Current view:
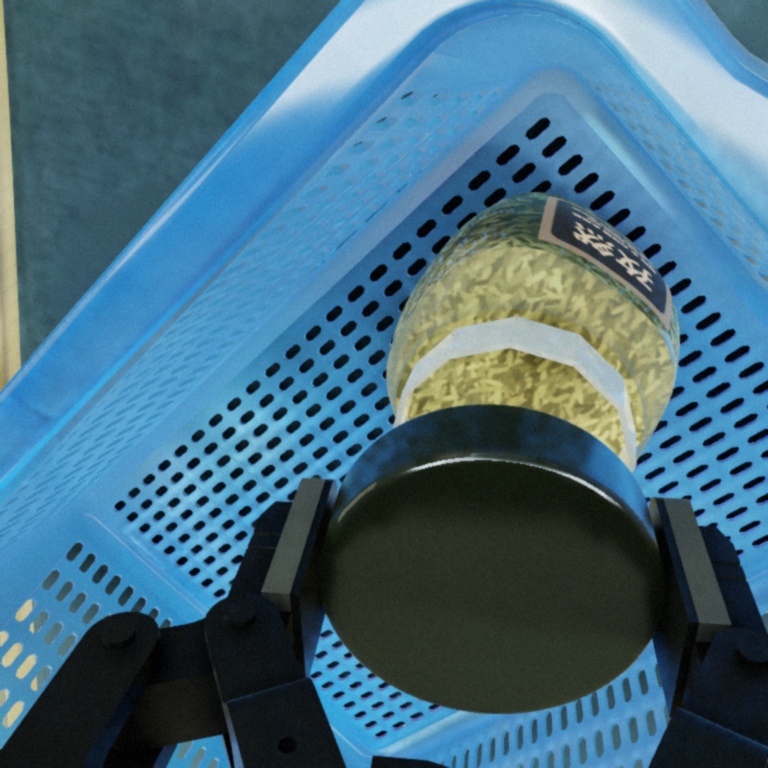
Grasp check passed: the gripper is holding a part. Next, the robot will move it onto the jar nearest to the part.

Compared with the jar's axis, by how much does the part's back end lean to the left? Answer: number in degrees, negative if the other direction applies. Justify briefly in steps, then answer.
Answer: Leading end at (488, 537)
10 mm back along its center line: (487, 570)
If it were straight, that would be at (481, 569)
The difference has a component of 6.4 px to the right
At about 5.22 px/mm, that's 6.4 / 5.22 = 1.2 mm
Its back end leans asin(1.2 / 10) = 7° that way, so its leading end points to the left
Final answer: -7

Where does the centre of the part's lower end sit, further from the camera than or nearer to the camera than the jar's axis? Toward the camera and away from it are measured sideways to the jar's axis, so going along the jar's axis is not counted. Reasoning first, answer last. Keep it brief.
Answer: Leading end at (488, 537), jar at (508, 453)
Gap along the axis ≈ 31.2 mm
Pushed straight on, it lands at (506, 454)
Its miss has a component of 2.2 px further from the camera
Scale that way ≈ 3.54 px/mm
Offset = 2.2 / 3.54 = 0.6 mm
Final answer: further

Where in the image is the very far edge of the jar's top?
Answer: (488, 546)

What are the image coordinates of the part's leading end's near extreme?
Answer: (516, 403)

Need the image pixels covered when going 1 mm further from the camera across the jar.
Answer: 3.5

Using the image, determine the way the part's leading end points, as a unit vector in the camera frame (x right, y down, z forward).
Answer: [0.12, -0.48, 0.87]

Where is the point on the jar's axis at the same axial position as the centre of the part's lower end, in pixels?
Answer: (490, 535)
